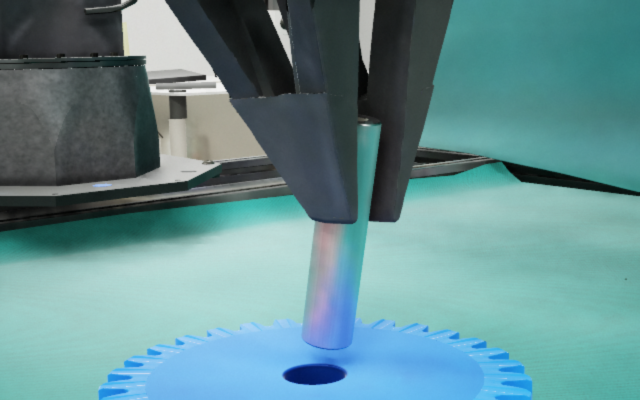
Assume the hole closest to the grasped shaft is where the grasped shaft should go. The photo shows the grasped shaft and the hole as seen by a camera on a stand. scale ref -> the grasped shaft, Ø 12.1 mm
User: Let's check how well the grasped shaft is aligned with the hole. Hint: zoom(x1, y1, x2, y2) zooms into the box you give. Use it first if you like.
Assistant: zoom(210, 170, 440, 400)
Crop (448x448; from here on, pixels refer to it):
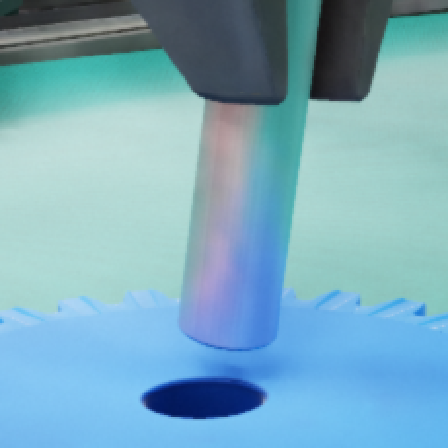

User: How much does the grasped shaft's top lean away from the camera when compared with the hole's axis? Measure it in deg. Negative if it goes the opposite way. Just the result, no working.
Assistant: -7

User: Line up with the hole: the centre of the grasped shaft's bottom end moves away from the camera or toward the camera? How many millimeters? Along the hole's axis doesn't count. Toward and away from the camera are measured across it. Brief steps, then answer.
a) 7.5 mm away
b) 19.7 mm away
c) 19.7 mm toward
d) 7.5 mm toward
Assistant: Lower end at (227, 330), hole at (204, 396)
Gap along the axis ≈ 5.7 mm
Pushed straight in, it lands at (228, 375)
Its miss has a component of 20.4 px away from the camera
Scale that way ≈ 2.71 px/mm
Offset = 20.4 / 2.71 = 7.5 mm
So: d

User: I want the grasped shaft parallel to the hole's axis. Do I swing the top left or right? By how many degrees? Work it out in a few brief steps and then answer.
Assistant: Lower end at (227, 330)
20 mm back along its center line: (246, 174)
If it were straight, that would be at (222, 168)
The difference has a component of 23.5 px right
At about 8.42 px/mm, that's 23.5 / 8.42 = 2.8 mm
Its top leans asin(2.8 / 20) = 8° that way, so its lower end points left
So: Left, 8 deg
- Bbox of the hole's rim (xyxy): [145, 377, 263, 416]
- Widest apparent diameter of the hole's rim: 118 px
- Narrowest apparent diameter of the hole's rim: 39 px
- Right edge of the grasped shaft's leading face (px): (276, 335)
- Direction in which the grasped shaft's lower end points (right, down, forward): [-0.12, 0.96, 0.26]
